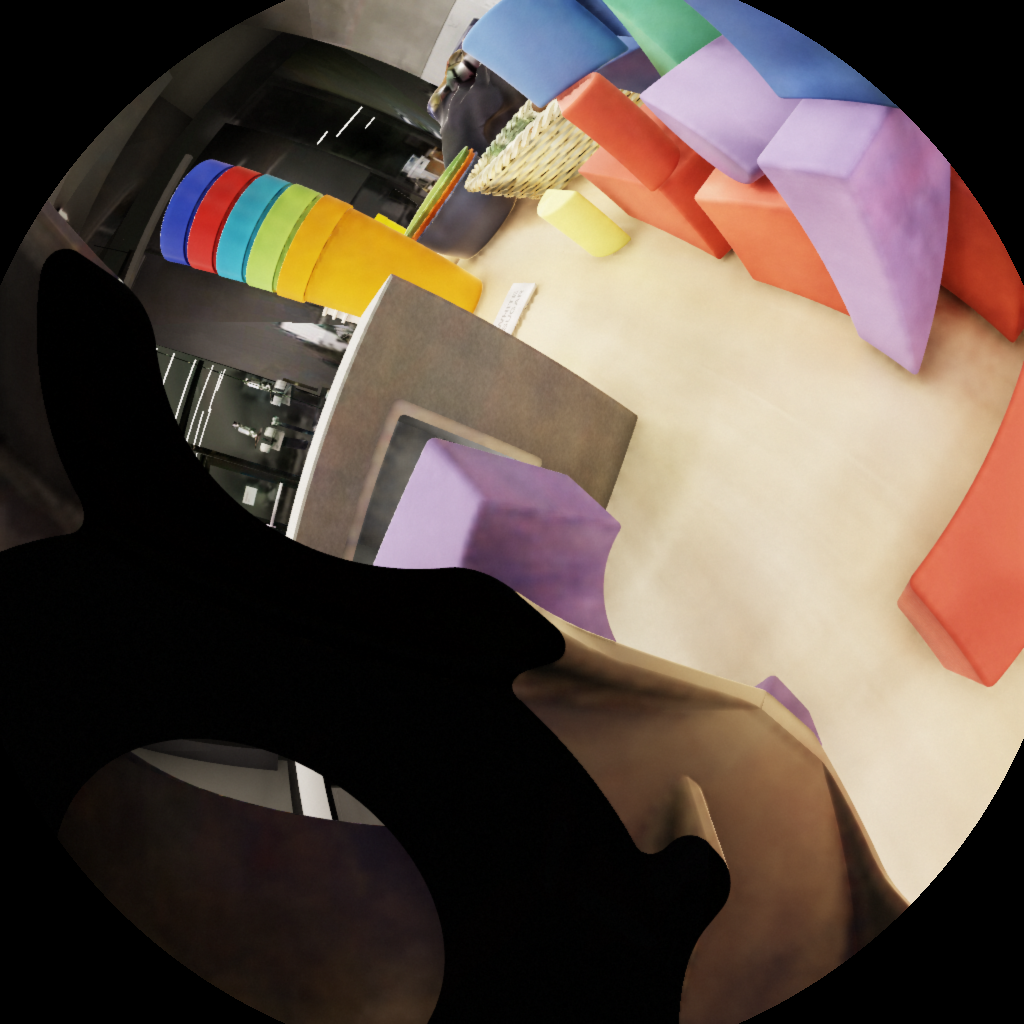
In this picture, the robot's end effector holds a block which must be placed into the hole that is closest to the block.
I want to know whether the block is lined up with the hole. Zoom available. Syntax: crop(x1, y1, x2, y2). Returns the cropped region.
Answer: crop(270, 270, 700, 700)
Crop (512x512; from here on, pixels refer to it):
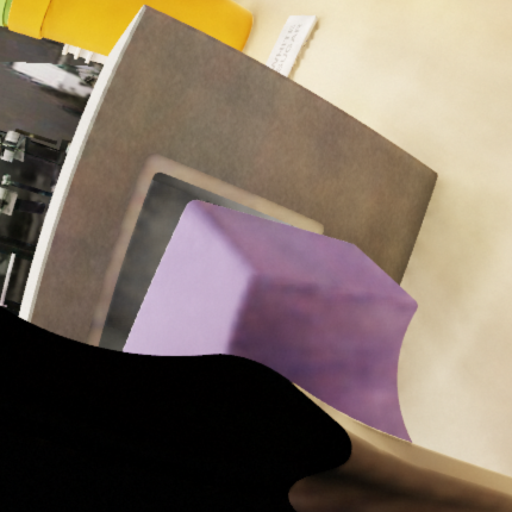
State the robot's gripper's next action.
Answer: Tilt the block's back end 4 deg left and 23 deg up in the image, pivoting on its leading end. Twist it 4 deg clockwise, as seen from its back end. Shift the block 1 mm right and 1 mm down in the image. Then guide it straight in.
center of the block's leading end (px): [229, 319]
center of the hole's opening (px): [205, 300]
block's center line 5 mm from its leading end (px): [242, 338]
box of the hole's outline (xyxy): [89, 170, 312, 403]
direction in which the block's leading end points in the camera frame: [-0.52, -0.60, 0.61]
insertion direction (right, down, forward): [-0.50, -0.25, 0.83]
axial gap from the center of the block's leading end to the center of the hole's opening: 15 mm
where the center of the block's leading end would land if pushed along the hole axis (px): [200, 296]
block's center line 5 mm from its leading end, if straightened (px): [241, 329]
